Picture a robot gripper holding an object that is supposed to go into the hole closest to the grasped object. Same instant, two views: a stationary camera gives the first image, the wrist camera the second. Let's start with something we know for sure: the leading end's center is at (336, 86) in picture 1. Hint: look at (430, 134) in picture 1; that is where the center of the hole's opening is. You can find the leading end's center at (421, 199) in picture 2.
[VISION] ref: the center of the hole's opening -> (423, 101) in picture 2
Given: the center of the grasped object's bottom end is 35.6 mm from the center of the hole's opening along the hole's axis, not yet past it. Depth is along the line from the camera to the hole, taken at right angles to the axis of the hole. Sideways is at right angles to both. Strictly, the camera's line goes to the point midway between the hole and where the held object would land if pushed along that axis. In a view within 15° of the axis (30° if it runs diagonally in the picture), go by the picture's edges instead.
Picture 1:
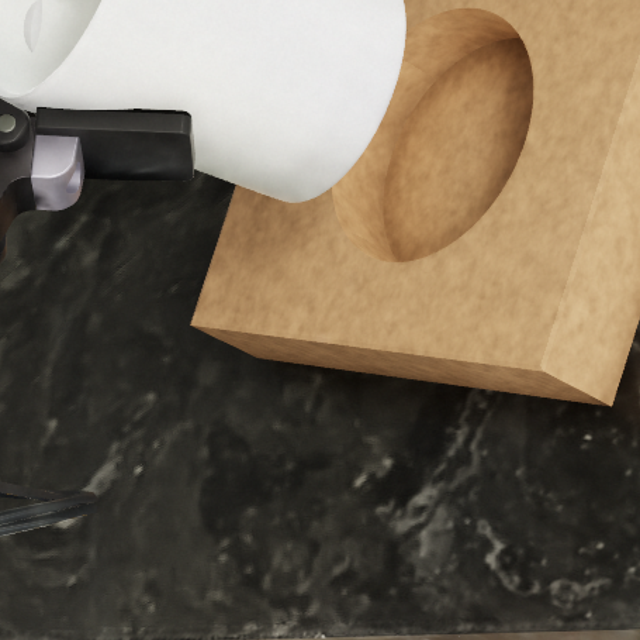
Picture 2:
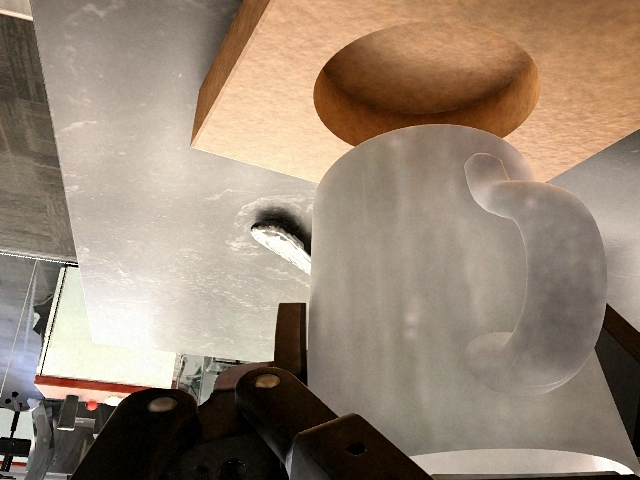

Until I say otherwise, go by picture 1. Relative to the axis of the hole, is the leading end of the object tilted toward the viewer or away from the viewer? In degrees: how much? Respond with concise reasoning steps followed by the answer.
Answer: If it were straight, the object would be seen about 51° from end-on
It's seen about 63° from end-on
Its tail end leans 63 - 51 = 12° away from the viewer, so its leading end points toward the viewer
So: 12 deg toward
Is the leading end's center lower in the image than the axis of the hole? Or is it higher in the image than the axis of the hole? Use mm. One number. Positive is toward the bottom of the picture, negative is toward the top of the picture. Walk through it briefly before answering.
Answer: Leading end at (336, 86), hole at (430, 134)
Gap along the axis ≈ 35.6 mm
Pushed straight in, it lands at (429, 138)
Its miss has a component of 4.2 px toward the bottom of the picture
Scale that way ≈ 3.86 px/mm
Offset = 4.2 / 3.86 = 1.1 mm
So: 1.1
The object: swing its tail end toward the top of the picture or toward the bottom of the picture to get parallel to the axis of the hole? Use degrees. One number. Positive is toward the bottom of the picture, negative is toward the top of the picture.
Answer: -5
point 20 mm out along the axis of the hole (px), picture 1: (378, 105)
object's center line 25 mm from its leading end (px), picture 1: (255, 51)
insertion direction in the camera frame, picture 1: [0.66, 0.28, 0.69]
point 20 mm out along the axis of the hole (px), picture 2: (424, 155)
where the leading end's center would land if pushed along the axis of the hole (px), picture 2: (420, 100)
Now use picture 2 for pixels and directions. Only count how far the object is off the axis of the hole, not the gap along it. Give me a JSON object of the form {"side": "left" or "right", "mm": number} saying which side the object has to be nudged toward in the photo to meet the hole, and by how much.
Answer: {"side": "right", "mm": 1.1}
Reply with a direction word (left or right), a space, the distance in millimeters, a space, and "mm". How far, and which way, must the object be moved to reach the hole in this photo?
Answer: right 1.1 mm
